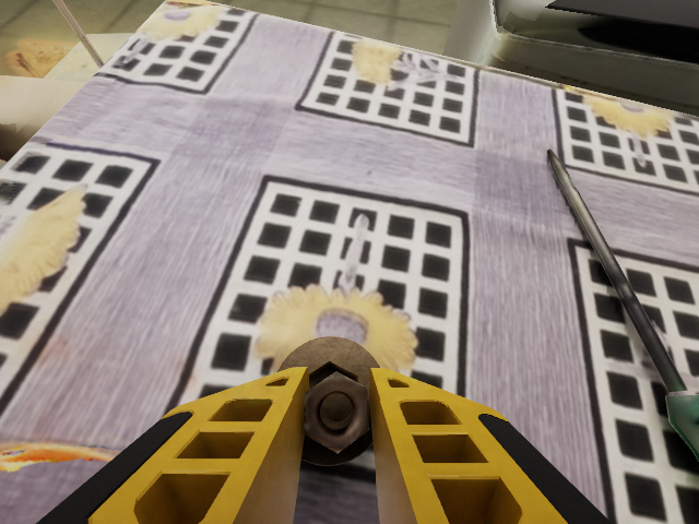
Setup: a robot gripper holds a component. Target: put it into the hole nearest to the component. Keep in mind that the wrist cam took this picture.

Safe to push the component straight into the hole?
Not yet. Swing the component's top 2° right and 7° up in the image, pivoting on its leading end. Shift the component 3 mm left and 3 mm up in the image. Then guide it straight in.
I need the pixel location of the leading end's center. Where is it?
(337, 405)
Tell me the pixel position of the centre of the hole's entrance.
(329, 395)
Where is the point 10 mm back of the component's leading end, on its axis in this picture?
(336, 410)
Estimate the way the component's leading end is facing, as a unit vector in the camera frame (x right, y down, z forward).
[-0.02, 0.32, 0.95]
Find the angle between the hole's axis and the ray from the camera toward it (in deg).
1°
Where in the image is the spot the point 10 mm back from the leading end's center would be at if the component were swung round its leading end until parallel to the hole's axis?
(338, 405)
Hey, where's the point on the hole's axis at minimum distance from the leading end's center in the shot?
(329, 395)
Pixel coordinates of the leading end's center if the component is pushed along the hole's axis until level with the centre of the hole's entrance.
(337, 405)
